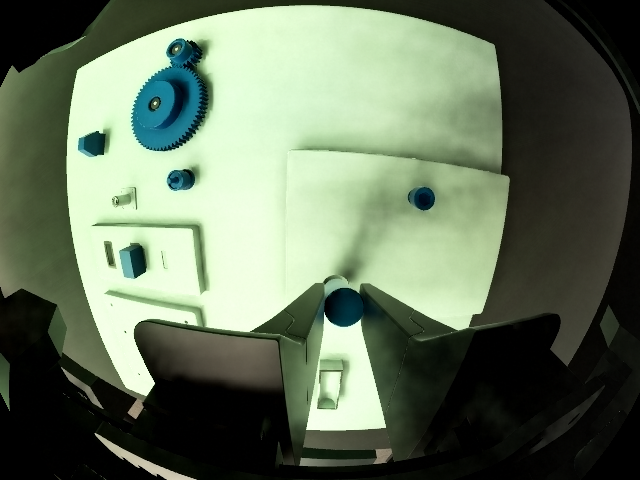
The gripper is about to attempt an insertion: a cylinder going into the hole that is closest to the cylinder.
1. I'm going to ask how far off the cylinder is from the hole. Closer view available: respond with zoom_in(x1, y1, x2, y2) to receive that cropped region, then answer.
zoom_in(270, 260, 400, 390)
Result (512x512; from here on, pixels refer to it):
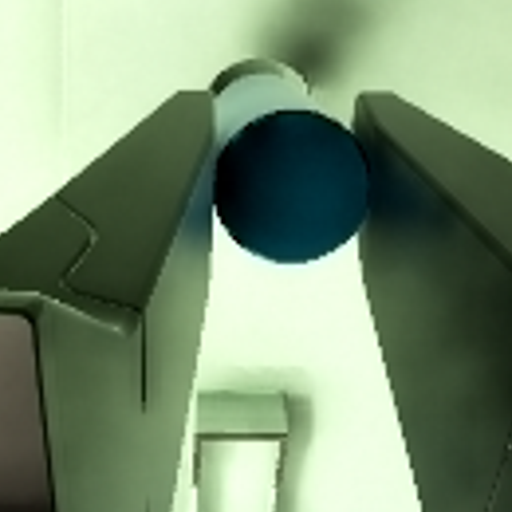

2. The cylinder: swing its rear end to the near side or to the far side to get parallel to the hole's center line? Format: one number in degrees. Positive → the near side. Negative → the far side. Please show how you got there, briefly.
Leading end at (262, 126)
30 mm back along its center line: (277, 157)
If it were straight, that would be at (275, 238)
The difference has a component of 72.2 px to the near side
At about 6.99 px/mm, that's 72.2 / 6.99 = 10.3 mm
Its rear end leans asin(10.3 / 30) = 20° that way, so its leading end points to the far side
Answer: -20

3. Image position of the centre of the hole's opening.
(257, 107)

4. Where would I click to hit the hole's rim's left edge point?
(204, 114)

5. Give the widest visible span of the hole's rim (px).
107 px

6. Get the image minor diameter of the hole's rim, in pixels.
94 px

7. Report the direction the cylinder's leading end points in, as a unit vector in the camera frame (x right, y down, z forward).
[0.01, 0.09, 1.00]

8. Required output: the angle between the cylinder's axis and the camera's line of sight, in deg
8 degrees

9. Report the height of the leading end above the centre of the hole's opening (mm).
8.6 mm

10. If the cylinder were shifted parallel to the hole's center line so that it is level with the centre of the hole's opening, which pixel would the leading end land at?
(259, 101)

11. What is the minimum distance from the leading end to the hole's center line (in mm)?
1.1 mm
